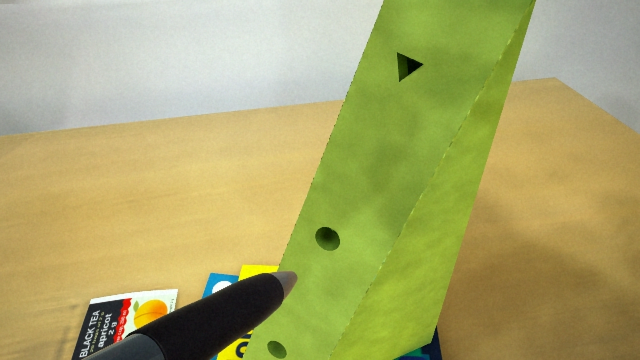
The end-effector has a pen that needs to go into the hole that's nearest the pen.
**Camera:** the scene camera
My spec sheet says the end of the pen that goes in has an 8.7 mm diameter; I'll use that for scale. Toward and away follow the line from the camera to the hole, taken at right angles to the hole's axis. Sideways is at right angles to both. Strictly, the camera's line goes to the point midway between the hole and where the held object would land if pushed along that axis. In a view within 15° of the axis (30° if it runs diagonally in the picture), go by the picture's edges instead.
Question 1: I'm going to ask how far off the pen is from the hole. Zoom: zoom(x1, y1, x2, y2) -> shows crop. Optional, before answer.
zoom(200, 120, 440, 360)
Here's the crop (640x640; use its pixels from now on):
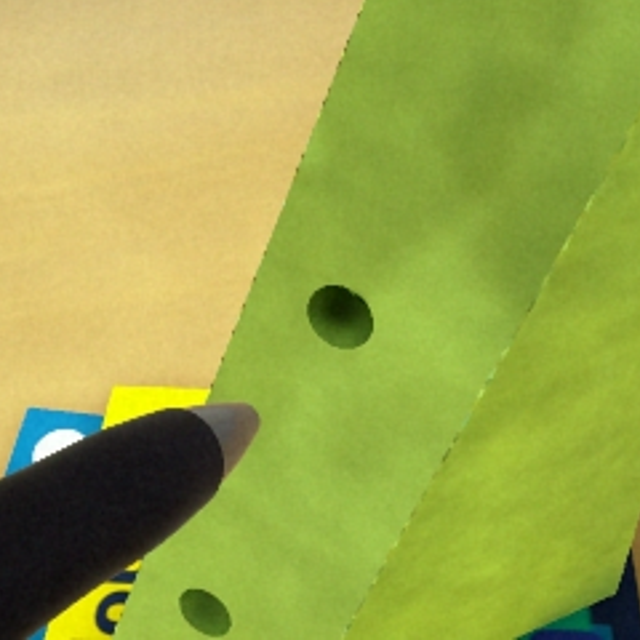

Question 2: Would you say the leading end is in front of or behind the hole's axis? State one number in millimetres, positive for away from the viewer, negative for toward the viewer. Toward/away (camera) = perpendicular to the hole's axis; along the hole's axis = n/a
-5.9

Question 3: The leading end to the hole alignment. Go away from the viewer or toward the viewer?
Away

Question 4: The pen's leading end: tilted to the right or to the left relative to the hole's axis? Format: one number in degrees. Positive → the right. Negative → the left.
10

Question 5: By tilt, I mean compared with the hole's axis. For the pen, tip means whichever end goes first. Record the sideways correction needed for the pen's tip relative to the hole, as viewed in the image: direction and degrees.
Left, 10°

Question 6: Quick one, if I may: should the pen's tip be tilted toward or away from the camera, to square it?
Toward

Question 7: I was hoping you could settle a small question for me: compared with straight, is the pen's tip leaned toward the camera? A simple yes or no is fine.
No
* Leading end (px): [244, 420]
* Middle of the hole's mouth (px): [340, 317]
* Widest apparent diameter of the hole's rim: 72 px
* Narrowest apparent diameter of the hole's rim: 57 px
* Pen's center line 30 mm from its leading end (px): [75, 517]
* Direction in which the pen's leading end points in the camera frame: [0.38, -0.03, 0.92]
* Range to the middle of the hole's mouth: 14.5 cm
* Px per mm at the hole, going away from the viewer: 6.0

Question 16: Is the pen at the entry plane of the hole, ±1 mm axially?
No
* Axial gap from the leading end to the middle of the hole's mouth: 32.4 mm
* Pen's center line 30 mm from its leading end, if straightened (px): [77, 623]
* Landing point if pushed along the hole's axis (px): [356, 284]
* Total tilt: 18°
